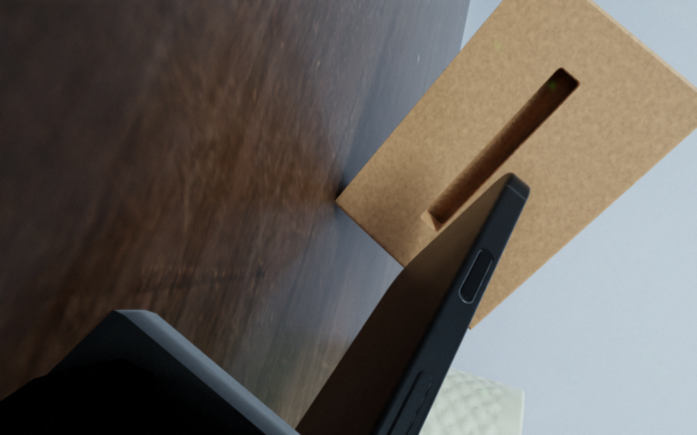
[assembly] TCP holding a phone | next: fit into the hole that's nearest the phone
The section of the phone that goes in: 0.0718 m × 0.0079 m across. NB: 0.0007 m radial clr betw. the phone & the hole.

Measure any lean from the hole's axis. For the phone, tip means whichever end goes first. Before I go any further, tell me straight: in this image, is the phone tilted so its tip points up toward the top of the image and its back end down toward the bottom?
Yes
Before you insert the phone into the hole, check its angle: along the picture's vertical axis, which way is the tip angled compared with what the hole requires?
Up
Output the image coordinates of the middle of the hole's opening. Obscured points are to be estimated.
(494, 155)
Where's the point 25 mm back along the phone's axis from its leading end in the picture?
(433, 274)
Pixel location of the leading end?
(459, 229)
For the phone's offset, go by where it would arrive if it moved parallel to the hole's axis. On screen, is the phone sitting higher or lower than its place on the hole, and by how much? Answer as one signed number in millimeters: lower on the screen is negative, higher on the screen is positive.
-23.7 mm
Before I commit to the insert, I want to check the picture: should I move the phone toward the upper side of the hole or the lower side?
Move it toward the upper side in the picture.
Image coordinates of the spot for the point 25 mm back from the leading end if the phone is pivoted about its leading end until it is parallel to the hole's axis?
(447, 250)
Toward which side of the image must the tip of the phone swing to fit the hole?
Left
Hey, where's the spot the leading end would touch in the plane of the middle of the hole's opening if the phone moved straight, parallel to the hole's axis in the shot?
(467, 216)
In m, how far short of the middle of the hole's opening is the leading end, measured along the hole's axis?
Hard to tell from nearly end-on: about 0.0170 to 0.0390 m. A look from the side would help.
